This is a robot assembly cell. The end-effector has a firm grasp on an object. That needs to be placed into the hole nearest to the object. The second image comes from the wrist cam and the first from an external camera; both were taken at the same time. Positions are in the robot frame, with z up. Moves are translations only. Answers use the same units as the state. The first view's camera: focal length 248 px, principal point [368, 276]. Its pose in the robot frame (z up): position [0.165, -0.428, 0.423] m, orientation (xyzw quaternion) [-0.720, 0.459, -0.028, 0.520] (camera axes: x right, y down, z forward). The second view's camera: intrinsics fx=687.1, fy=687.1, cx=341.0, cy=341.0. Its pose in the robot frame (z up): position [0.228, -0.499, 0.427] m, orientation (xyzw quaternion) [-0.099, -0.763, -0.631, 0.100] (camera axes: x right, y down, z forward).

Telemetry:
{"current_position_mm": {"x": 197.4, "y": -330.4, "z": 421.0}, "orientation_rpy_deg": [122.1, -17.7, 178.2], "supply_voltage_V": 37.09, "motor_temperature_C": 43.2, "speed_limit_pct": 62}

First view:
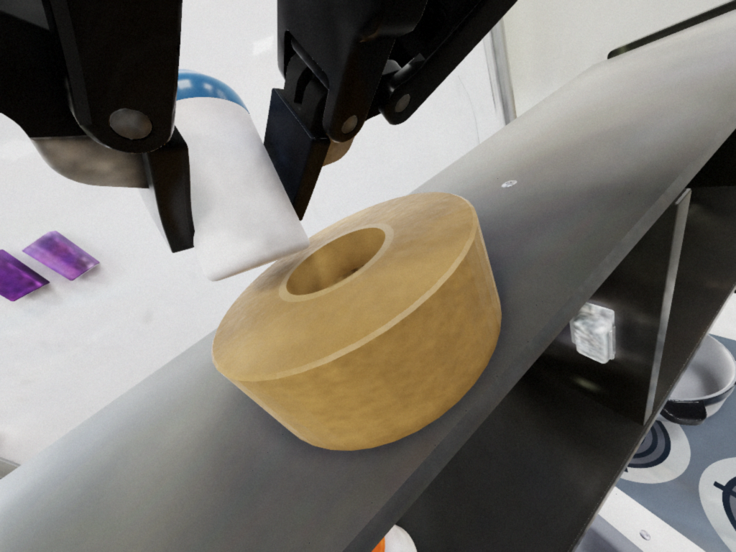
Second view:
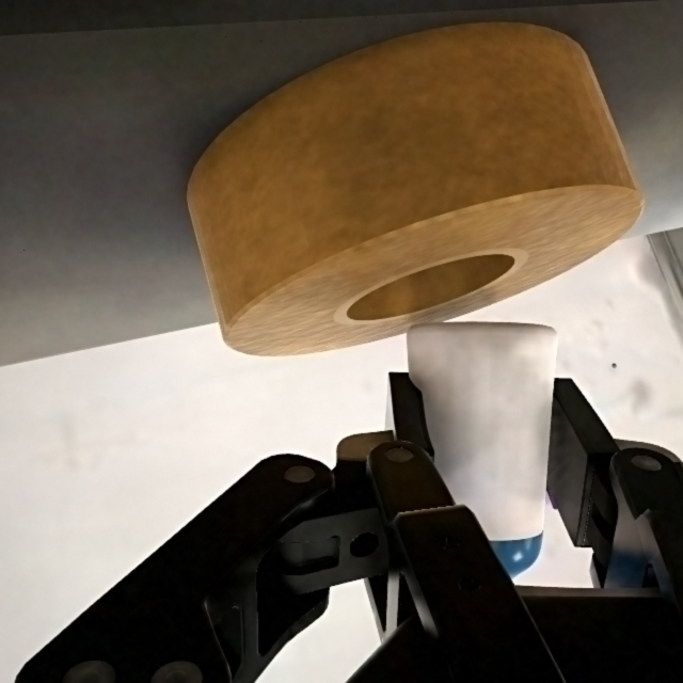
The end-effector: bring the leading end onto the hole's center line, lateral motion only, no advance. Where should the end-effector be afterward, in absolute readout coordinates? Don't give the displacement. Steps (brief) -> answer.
Now at {"x": 197.4, "y": -330.4, "z": 421.0}
Move by {"x": 12.6, "y": -21.5, "z": 0.0}
x: 197.4 + 12.6 = 210.0
y: -330.4 - 21.5 = -351.9
z: 421.0 + 0.0 = 421.0
So: {"x": 210.0, "y": -351.9, "z": 421.0}
